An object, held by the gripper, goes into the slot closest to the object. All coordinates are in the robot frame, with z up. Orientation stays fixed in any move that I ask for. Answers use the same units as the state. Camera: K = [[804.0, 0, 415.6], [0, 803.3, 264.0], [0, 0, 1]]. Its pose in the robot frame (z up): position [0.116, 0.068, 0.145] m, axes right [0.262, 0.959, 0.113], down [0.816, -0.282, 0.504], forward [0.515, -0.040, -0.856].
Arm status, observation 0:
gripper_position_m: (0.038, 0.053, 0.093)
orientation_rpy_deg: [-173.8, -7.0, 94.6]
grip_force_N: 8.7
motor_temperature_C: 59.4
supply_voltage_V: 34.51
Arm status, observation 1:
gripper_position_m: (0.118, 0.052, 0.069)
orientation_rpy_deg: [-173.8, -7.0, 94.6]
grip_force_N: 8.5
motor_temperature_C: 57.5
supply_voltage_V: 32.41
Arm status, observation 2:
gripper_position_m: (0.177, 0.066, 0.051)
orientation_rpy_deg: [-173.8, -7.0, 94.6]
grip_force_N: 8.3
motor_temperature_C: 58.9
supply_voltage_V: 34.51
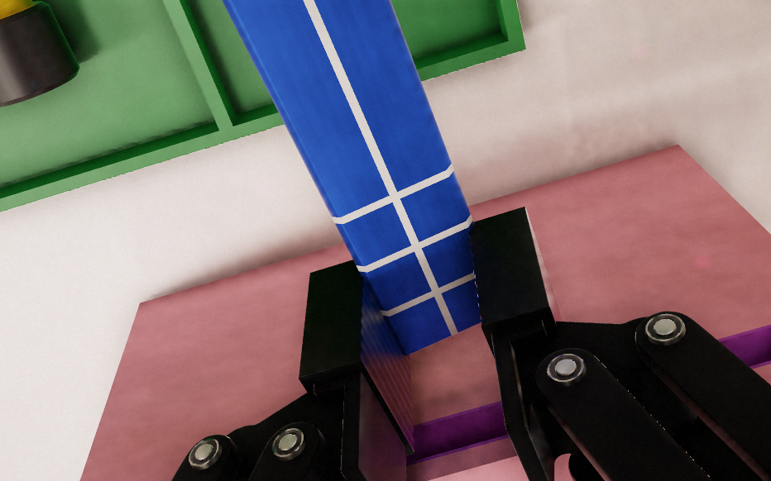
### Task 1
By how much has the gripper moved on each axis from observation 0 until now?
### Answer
(0.139, 0.013, -0.042)
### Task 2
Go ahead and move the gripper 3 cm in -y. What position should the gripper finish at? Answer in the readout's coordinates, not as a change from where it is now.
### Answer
(0.177, 0.036, 0.051)
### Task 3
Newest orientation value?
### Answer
[-173.8, -7.0, 94.6]
